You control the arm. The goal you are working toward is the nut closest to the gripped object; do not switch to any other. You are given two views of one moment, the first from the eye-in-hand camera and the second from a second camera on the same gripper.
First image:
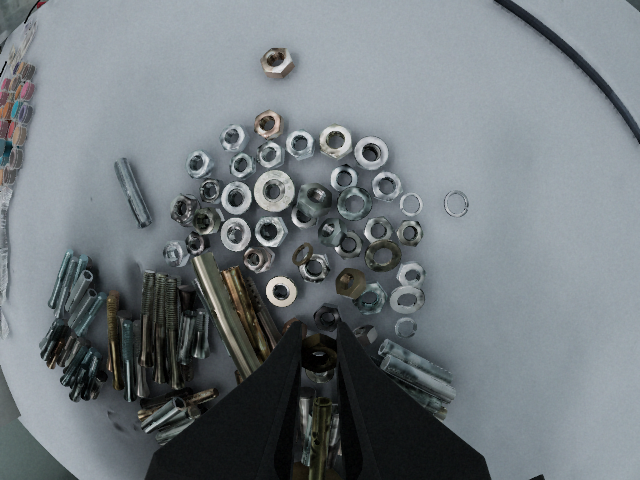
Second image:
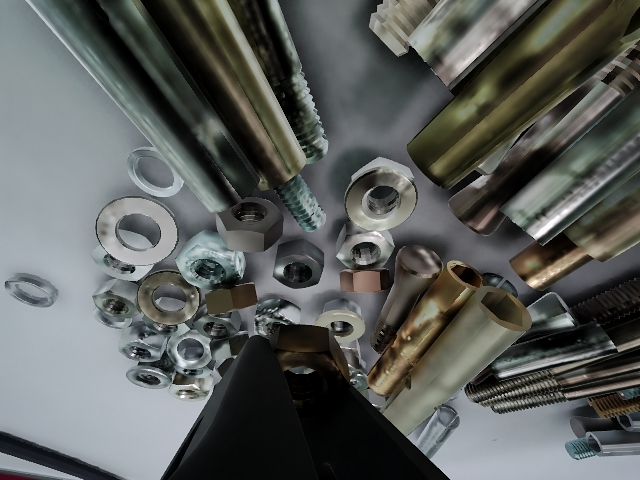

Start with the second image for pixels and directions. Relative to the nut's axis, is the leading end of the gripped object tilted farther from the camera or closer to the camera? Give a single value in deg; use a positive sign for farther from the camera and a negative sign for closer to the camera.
18

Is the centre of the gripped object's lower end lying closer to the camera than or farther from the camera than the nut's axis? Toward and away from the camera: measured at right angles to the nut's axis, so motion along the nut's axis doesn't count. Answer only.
closer

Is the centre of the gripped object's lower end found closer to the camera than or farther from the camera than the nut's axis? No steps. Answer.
closer
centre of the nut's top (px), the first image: (327, 319)
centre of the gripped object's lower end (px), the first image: (318, 347)
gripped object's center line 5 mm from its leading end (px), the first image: (319, 356)
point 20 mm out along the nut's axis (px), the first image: (322, 335)
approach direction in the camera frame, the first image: [0.13, -0.07, 0.99]
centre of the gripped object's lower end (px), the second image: (302, 355)
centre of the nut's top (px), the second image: (297, 272)
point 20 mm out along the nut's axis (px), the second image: (291, 342)
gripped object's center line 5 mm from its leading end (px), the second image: (301, 377)
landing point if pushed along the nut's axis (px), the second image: (307, 265)
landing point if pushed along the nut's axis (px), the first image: (325, 326)

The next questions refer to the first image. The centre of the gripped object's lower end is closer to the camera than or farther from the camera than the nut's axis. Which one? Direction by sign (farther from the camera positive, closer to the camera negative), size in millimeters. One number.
4
